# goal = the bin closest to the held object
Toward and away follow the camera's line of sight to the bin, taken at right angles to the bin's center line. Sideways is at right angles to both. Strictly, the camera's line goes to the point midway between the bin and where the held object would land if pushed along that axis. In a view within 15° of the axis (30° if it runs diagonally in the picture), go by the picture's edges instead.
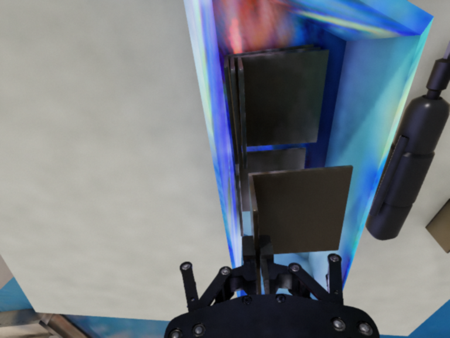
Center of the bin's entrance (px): (298, 214)
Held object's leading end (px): (296, 213)
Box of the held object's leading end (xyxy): [247, 164, 352, 253]
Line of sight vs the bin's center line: 47°
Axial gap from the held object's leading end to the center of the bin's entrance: 5 mm
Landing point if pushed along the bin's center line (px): (295, 209)
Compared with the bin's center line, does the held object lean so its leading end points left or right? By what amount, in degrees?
2° left
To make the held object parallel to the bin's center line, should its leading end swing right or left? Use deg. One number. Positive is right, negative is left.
+2
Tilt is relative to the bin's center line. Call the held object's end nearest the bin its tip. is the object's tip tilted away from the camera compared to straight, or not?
yes
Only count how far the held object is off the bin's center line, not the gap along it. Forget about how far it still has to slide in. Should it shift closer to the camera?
No
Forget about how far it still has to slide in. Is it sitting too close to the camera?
Yes
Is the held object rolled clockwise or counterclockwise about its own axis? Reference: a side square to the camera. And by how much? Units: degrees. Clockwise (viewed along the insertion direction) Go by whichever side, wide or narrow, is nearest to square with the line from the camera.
17° clockwise
